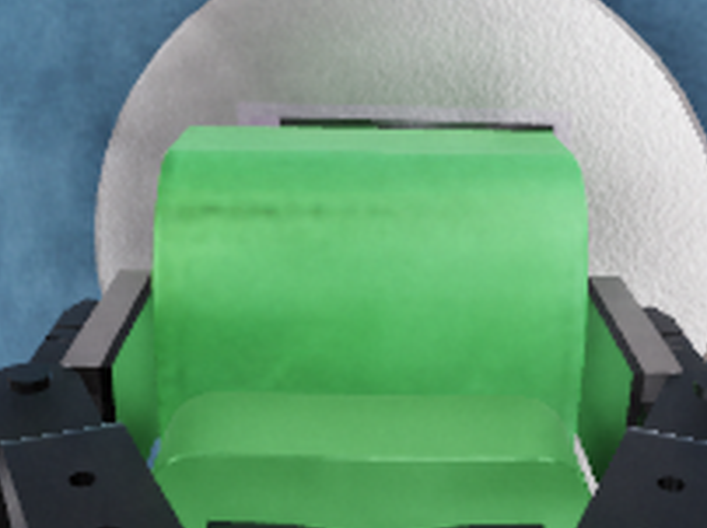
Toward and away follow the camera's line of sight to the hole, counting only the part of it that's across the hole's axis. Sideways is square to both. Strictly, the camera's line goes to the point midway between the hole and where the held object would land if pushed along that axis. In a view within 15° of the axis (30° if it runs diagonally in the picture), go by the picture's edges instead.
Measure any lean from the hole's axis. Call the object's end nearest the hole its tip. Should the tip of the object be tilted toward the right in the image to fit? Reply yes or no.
yes
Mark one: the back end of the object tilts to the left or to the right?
right
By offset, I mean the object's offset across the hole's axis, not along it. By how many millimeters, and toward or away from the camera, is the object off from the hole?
3.4 mm toward the camera.
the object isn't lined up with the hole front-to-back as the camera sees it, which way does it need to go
back, away from the camera
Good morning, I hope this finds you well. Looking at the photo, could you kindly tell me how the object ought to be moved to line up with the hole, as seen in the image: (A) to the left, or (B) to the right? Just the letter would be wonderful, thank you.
B
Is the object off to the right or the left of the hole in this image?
The left
